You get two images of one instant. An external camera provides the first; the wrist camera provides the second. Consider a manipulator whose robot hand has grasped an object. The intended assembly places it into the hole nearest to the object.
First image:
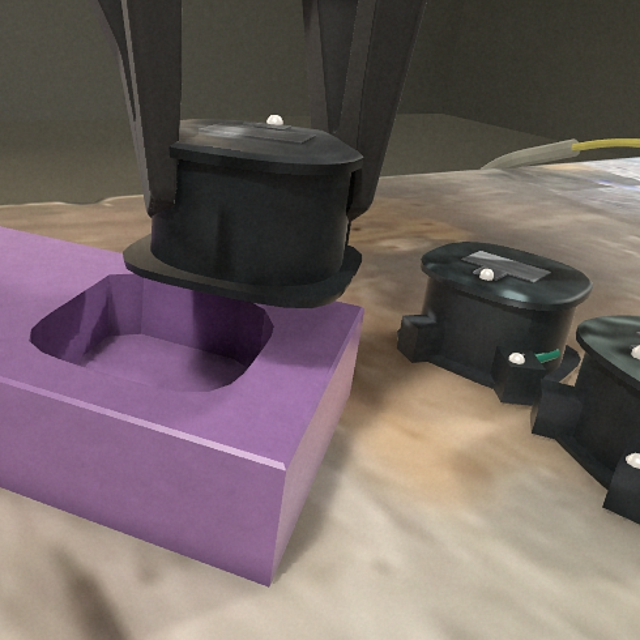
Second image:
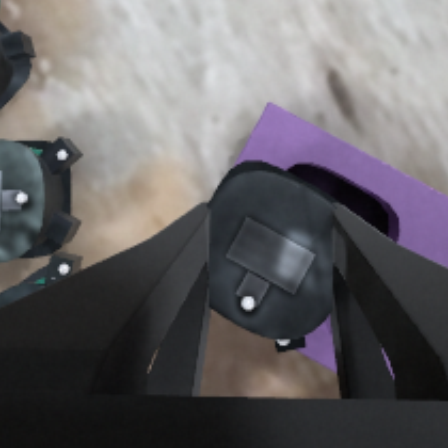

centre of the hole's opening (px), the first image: [160, 324]
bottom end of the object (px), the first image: [248, 258]
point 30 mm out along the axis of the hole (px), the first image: [171, 153]
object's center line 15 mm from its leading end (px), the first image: [257, 171]
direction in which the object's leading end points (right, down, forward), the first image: [-0.07, 0.94, 0.33]
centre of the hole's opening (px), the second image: [319, 244]
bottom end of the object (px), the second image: [267, 247]
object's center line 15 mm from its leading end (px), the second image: [266, 257]
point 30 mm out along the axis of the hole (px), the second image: [331, 259]
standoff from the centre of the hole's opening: 12.9 mm
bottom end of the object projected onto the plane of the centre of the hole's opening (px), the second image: [267, 241]
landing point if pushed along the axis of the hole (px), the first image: [241, 327]
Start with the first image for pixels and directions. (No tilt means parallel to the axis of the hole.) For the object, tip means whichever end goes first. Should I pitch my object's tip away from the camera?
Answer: Yes.
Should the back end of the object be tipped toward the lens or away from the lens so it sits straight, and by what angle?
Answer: Toward the lens, 2°
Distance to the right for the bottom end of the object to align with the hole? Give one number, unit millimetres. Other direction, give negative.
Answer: -14.1
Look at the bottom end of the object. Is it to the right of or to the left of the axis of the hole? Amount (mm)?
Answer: 14.1 mm right
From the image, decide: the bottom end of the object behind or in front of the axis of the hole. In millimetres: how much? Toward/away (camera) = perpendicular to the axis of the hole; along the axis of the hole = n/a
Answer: 1.3 mm behind
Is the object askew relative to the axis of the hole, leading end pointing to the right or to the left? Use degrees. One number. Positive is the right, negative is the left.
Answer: 0
